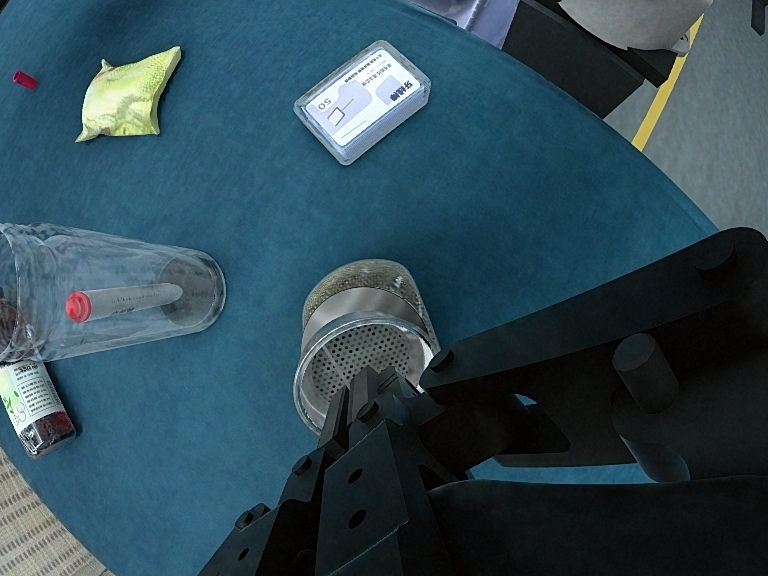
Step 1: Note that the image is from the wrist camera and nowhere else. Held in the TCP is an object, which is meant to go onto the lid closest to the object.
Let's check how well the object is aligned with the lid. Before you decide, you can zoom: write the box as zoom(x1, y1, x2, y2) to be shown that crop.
zoom(240, 200, 550, 510)
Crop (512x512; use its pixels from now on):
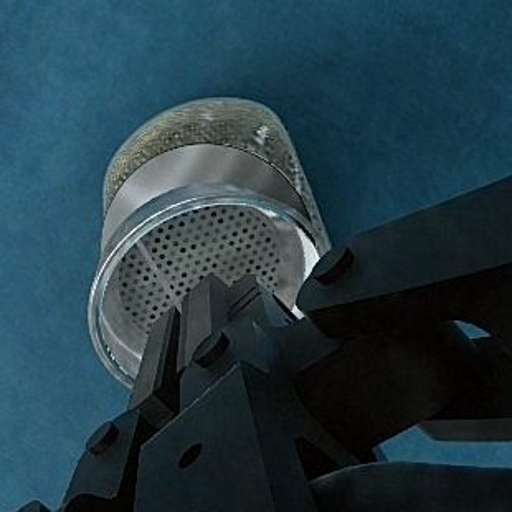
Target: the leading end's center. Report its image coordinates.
(201, 276)
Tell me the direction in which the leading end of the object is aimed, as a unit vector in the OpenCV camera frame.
[-0.28, -0.31, 0.91]
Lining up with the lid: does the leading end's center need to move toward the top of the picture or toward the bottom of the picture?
Down
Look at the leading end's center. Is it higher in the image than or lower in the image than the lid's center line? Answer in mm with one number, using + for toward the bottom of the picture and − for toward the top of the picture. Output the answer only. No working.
-2.3
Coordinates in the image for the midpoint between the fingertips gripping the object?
(221, 346)
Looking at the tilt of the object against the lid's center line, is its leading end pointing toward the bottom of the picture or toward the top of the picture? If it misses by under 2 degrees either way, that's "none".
Up
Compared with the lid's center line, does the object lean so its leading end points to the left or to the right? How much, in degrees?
19 degrees left
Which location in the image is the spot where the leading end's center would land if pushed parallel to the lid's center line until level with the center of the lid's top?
(219, 244)
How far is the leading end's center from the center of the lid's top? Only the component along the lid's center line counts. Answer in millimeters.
Unclear from nearly end-on: probably 35 to 54 mm. A side view would settle it.
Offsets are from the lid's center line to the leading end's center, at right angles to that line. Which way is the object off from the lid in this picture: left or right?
right
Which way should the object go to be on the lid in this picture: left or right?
left
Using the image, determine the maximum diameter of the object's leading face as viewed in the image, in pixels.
201
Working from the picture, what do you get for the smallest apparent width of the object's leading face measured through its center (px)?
168
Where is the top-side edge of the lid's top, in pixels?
(205, 142)
